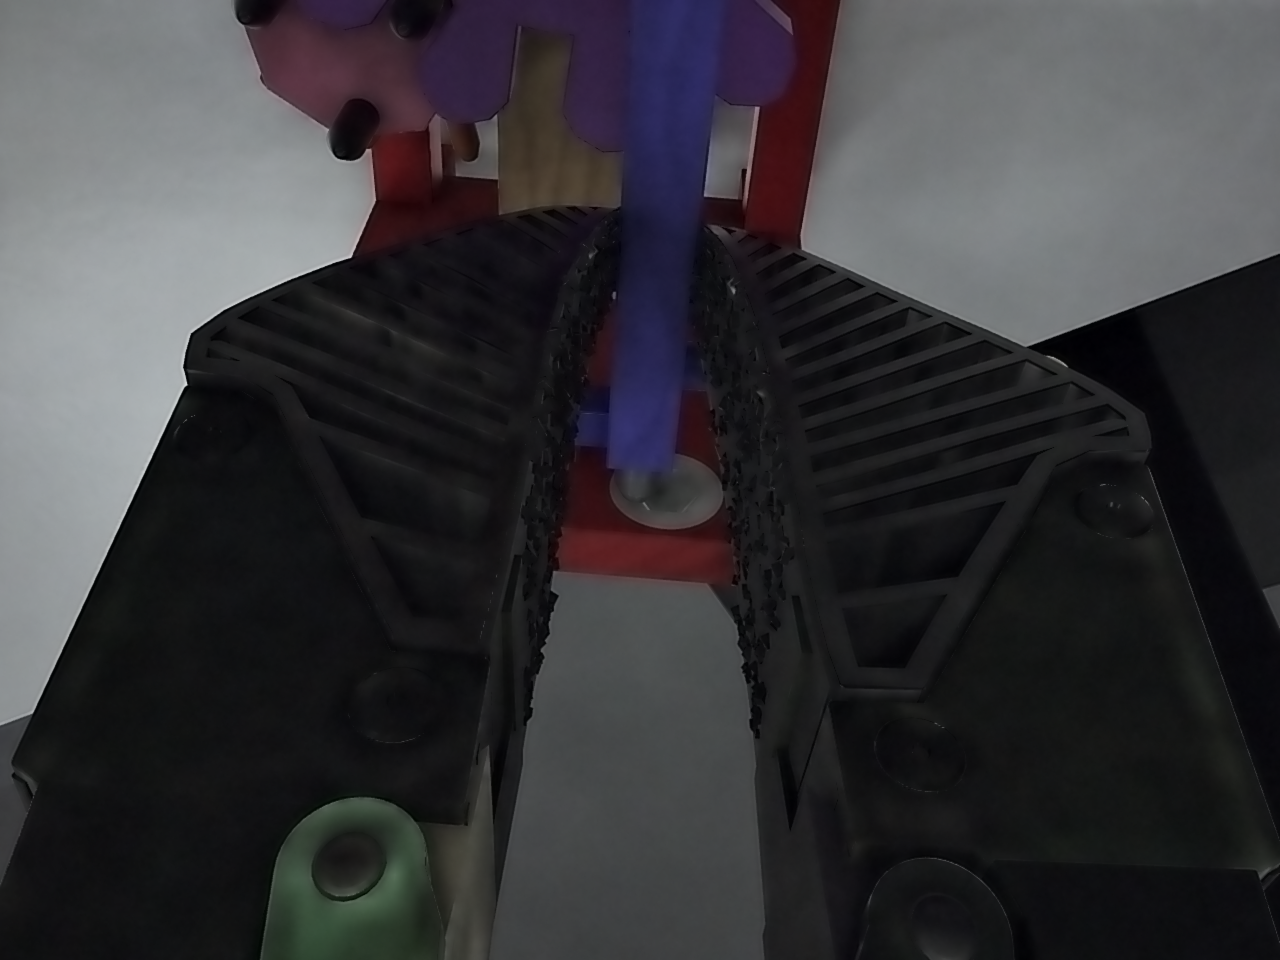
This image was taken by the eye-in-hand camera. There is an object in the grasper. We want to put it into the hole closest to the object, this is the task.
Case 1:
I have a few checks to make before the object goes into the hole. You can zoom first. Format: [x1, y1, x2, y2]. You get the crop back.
[430, 330, 770, 670]
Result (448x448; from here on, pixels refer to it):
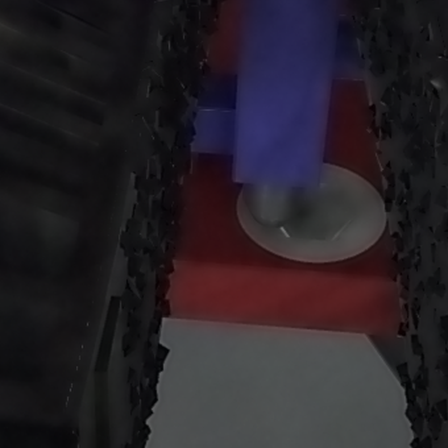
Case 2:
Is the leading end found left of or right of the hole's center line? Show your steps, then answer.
Leading end at [272, 213], hole at [311, 212]
Gap along the axis ≈ 3.3 mm
Pushed straight in, it lands at [270, 238]
Its miss has a component of 38.4 px left
Scale that way ≈ 10.12 px/mm
Offset = 38.4 / 10.12 = 3.8 mm
Final answer: Left
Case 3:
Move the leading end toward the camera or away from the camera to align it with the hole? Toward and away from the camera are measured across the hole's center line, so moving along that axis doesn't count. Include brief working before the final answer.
Leading end at [272, 213], hole at [311, 212]
Gap along the axis ≈ 3.3 mm
Pushed straight in, it lands at [270, 238]
Its miss has a component of 30.3 px toward the camera
Scale that way ≈ 6.86 px/mm
Offset = 30.3 / 6.86 = 4.4 mm
Final answer: Away
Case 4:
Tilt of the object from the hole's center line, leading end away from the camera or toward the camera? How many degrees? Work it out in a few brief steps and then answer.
If it were straight, the object would be seen about 48° from end-on
It's seen about 42° from end-on
Its rear end leans 48 - 42 = 6° toward the camera, so its leading end points away from the camera
Final answer: Away, 6 degrees
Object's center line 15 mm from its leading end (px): [281, 101]
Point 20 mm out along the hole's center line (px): [328, 51]
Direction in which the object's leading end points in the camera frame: [-0.06, 0.68, 0.73]
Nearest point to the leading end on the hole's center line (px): [314, 187]
